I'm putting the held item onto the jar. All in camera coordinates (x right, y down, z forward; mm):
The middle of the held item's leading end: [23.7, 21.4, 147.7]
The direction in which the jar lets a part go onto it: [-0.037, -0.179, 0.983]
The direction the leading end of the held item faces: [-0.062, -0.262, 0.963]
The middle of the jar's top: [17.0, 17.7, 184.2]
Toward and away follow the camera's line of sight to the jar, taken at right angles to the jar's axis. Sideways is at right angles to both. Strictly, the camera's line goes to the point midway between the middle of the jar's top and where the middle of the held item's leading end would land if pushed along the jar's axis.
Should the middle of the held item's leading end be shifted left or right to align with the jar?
left
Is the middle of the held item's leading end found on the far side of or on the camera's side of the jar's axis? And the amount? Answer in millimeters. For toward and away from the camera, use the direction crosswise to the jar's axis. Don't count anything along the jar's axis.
0.0 mm
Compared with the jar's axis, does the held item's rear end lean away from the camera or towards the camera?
away
